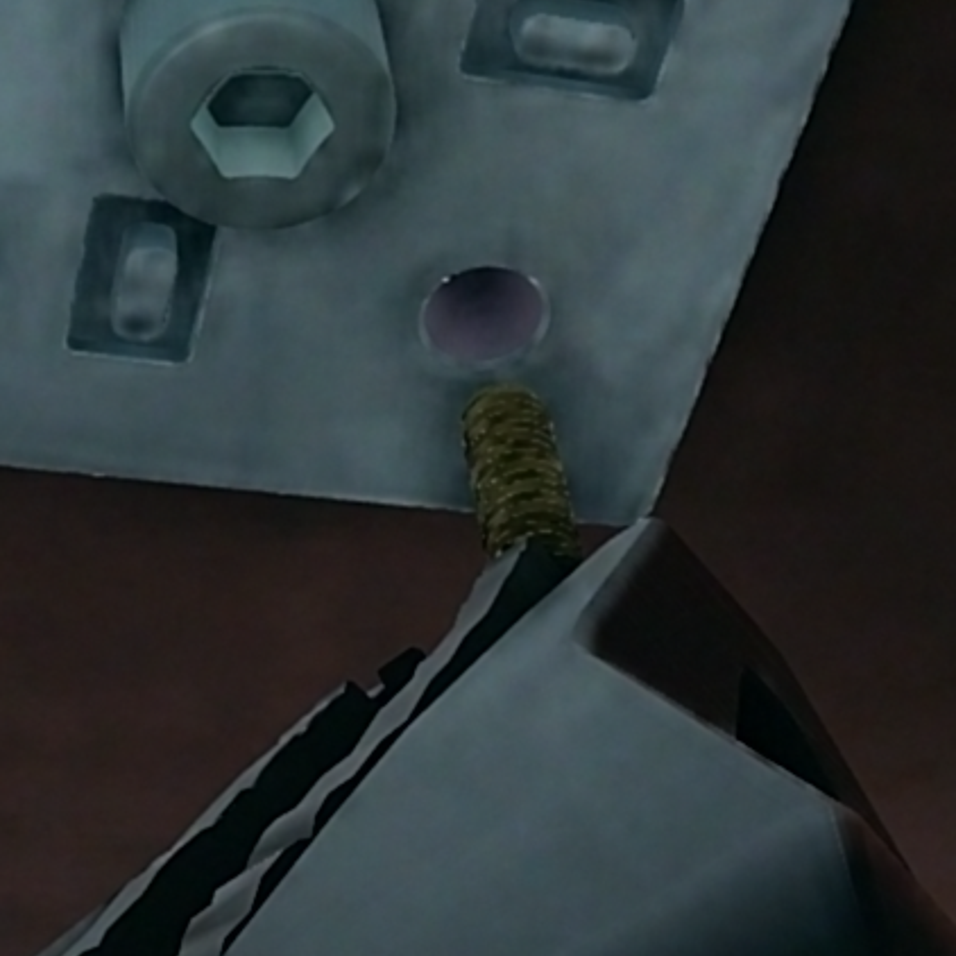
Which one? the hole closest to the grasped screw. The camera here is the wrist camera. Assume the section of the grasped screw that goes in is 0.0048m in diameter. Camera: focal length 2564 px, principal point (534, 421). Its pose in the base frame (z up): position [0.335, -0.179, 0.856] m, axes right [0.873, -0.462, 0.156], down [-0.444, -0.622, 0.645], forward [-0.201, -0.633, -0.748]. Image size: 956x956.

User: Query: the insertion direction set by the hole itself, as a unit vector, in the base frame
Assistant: [0.00, 0.00, -1.00]
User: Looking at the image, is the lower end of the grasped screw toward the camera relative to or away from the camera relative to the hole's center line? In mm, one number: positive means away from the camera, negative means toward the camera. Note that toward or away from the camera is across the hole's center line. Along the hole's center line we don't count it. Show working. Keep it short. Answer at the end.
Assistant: Leading end at (502, 407), hole at (484, 318)
Gap along the axis ≈ 3.0 mm
Pushed straight in, it lands at (494, 373)
Its miss has a component of 55.9 px away from the camera
Scale that way ≈ 14.1 px/mm
Offset = 55.9 / 14.1 = 4.0 mm
So: 4.0
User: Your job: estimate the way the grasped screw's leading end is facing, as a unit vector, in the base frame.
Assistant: [0.00, -0.02, -1.00]
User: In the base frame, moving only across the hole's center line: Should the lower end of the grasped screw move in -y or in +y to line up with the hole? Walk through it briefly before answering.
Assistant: Move right ≈ 0.1 mm, along [0.95, -0.32, 0.00]
Move away from the camera ≈ -4.0 mm, along [-0.32, -0.95, 0.00]
y: 0.1 × -0.32 + -4.0 × -0.95 = 3.8 mm
So: +y
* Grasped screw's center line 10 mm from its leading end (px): (529, 530)
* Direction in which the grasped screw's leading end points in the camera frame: [-0.15, -0.63, 0.76]
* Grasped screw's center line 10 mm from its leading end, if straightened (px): (531, 532)
